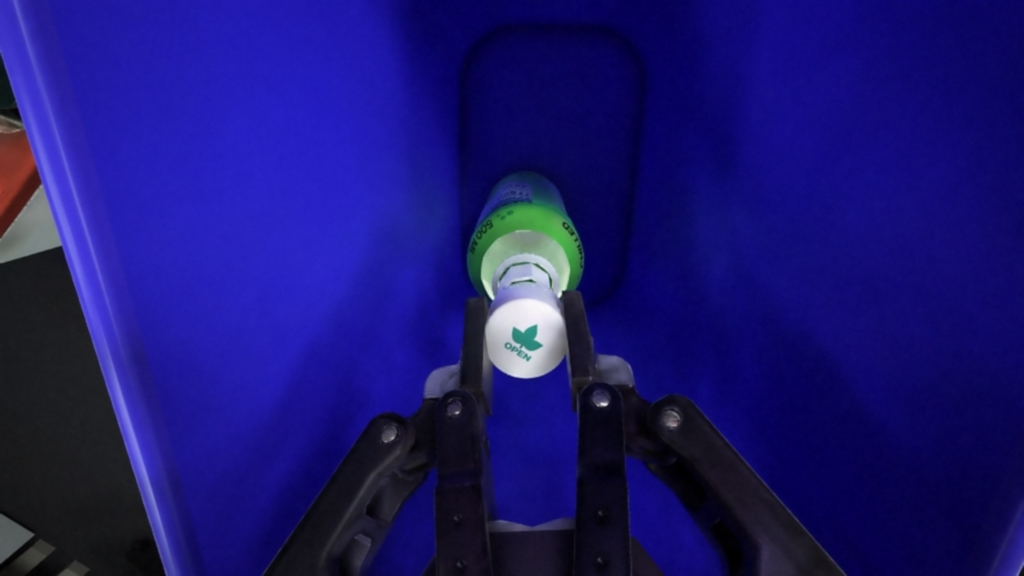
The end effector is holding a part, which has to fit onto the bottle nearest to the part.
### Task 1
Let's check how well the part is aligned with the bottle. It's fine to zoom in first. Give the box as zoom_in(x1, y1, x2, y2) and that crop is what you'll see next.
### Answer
zoom_in(470, 220, 630, 380)
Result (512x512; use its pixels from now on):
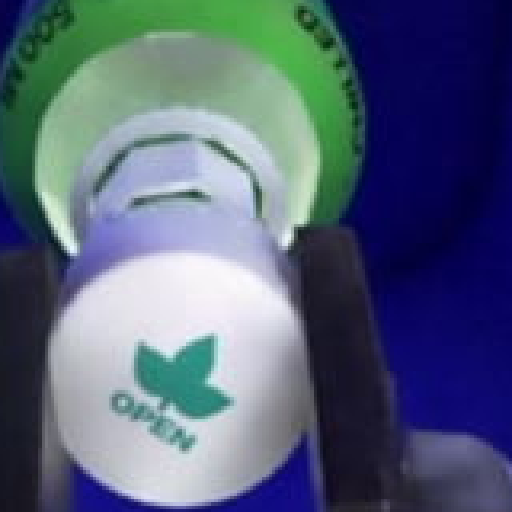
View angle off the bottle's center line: 23.8 degrees
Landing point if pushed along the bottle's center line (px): (180, 250)
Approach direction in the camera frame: [0.03, -0.37, 0.93]
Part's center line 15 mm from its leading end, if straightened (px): (181, 375)
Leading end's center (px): (180, 315)
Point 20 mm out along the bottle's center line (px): (177, 329)
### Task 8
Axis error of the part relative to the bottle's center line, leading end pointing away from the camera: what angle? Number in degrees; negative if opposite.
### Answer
5.8
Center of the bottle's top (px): (177, 262)
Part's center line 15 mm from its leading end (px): (179, 363)
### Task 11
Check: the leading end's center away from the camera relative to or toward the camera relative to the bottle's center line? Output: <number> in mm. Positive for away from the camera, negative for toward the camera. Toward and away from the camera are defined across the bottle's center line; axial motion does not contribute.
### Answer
-1.9
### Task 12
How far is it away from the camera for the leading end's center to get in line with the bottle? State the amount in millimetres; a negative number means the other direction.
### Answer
1.9
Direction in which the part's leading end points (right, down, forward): [0.05, -0.28, 0.96]
